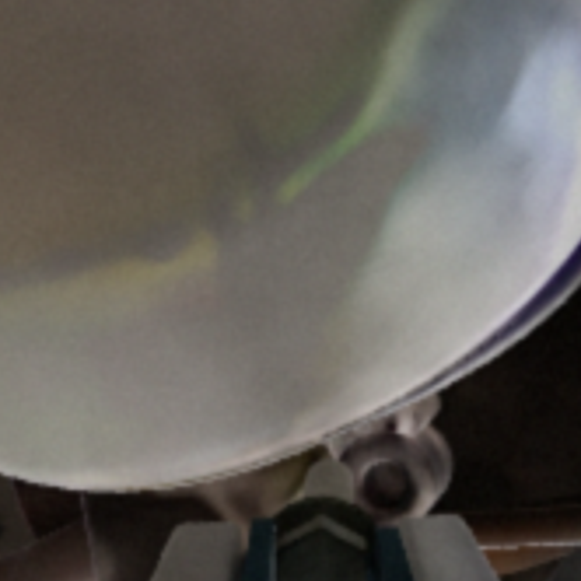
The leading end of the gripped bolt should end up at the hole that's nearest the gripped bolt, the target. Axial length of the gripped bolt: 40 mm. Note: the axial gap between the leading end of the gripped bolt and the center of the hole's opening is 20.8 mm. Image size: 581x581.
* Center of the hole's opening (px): (382, 483)
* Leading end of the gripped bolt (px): (329, 480)
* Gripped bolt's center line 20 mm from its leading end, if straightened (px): (291, 506)
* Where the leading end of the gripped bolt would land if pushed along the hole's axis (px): (359, 461)
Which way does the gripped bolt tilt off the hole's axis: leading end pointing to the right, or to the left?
Left
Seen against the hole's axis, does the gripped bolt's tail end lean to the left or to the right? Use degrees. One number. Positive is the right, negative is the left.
11
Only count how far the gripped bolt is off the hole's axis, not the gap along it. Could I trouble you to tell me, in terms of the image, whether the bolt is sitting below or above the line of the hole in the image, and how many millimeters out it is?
Above, 3.2 mm
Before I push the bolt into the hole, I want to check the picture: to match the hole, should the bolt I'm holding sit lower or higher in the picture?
lower
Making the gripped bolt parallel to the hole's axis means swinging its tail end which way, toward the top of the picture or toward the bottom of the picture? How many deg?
4 degrees up
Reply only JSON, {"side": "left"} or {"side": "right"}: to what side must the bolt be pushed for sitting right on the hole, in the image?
{"side": "right"}
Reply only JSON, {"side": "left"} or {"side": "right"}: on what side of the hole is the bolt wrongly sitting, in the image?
{"side": "left"}
